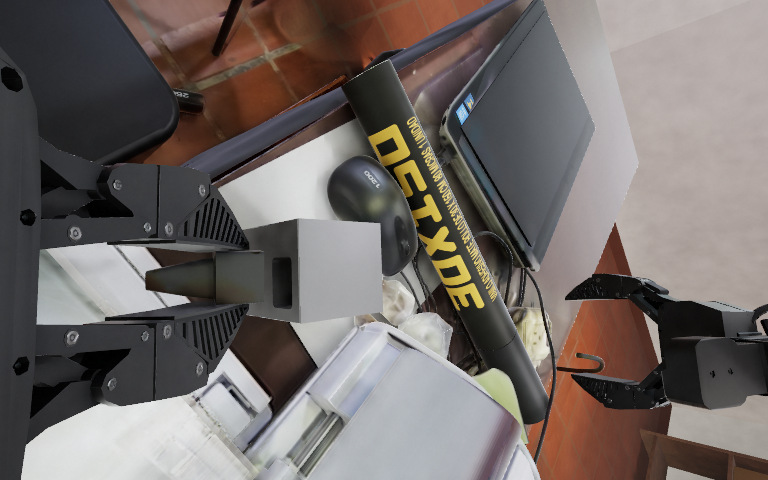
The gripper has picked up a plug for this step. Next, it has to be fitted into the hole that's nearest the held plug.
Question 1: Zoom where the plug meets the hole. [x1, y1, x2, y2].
[140, 180, 340, 380]
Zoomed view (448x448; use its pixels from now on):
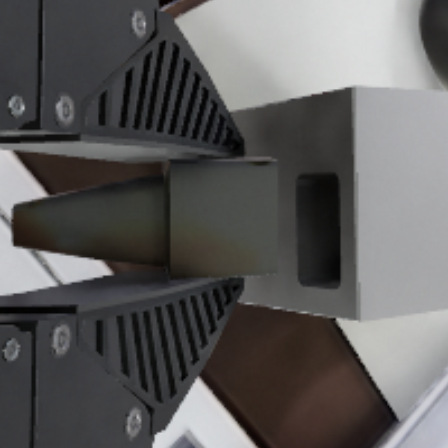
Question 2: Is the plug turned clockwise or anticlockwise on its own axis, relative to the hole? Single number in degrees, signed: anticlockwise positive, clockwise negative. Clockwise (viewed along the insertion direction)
-5
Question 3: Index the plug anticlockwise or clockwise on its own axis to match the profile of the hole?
anticlockwise
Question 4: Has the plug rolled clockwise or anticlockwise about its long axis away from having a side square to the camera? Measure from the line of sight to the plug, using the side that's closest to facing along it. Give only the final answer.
clockwise
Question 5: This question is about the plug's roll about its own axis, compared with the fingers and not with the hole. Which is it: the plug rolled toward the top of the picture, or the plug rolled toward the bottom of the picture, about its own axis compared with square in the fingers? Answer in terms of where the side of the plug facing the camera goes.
down
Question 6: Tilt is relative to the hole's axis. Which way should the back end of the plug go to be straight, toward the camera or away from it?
Toward the camera, by 19°.
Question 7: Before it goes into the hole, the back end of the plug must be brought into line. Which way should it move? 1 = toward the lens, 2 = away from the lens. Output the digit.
1
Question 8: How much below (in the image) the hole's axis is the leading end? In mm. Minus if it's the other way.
-4.0
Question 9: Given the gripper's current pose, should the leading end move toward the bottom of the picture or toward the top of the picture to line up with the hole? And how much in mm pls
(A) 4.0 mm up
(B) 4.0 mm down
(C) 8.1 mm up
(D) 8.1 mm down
B
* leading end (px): (273, 214)
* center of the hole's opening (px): (317, 229)
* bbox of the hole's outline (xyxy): [295, 170, 341, 290]
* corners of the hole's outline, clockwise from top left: (295, 173), (339, 170), (341, 290), (297, 285)
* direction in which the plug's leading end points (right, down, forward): [0.91, -0.01, 0.40]
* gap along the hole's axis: 10.8 mm
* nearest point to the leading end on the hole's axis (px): (273, 232)
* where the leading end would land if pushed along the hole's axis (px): (317, 212)
